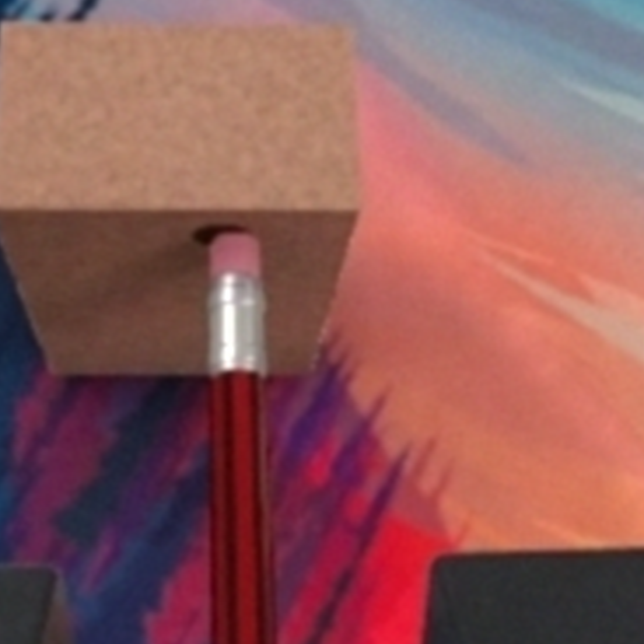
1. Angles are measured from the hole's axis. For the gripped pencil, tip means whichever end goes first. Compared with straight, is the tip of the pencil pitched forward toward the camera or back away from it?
The tip is pitched back away from the camera.

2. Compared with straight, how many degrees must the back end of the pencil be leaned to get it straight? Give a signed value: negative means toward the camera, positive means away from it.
+7°

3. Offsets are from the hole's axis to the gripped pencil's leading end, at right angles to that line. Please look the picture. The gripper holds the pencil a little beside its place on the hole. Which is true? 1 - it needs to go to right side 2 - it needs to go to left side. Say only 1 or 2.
2

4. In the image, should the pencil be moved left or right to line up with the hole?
Left
